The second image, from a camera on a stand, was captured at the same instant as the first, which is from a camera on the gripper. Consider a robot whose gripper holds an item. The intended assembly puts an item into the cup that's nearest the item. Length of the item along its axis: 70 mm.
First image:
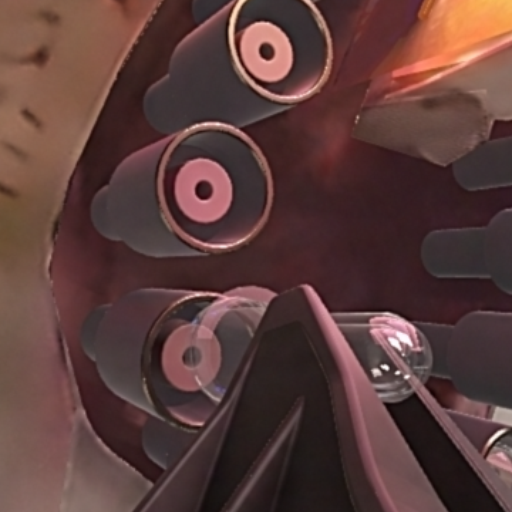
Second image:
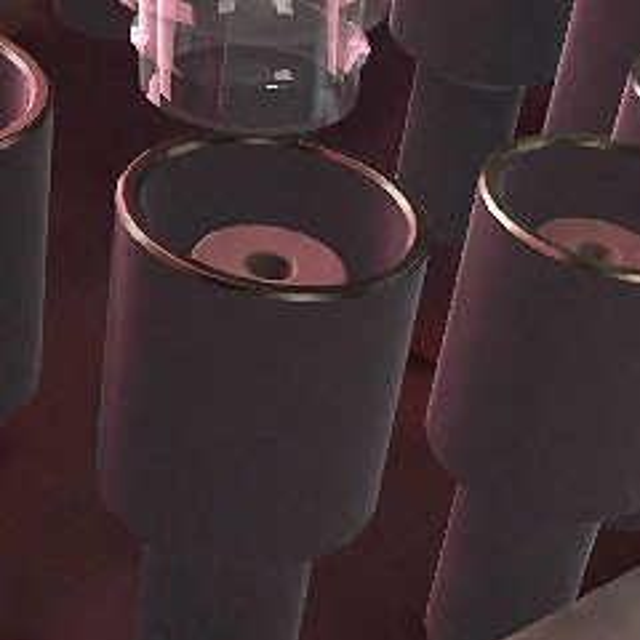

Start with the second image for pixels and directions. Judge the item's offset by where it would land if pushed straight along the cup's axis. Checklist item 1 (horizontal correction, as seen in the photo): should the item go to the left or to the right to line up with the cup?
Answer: Right

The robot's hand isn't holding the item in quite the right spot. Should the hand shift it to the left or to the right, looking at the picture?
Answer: It should shift it to the right.

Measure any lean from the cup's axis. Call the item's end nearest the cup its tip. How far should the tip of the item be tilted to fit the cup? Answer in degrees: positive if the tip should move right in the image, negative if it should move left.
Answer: -5.1°

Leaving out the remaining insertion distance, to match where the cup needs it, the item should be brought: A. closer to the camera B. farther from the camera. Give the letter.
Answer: B
